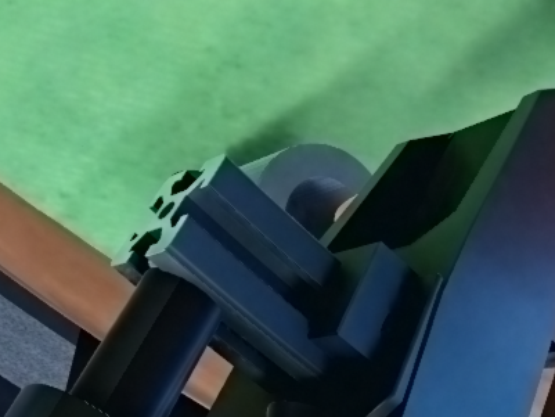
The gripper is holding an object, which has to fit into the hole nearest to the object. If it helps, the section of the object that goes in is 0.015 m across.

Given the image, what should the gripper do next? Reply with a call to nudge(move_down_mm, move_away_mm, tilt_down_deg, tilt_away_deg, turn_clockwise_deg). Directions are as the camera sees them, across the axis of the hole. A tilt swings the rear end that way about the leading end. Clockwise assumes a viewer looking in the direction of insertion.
nudge(-0.1, -3.3, -8, 10, 0)
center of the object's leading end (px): [346, 219]
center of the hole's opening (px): [326, 224]
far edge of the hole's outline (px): [363, 214]
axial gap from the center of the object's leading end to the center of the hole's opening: 1.9 mm
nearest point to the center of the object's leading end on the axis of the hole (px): [332, 222]
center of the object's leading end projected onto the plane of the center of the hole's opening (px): [340, 221]
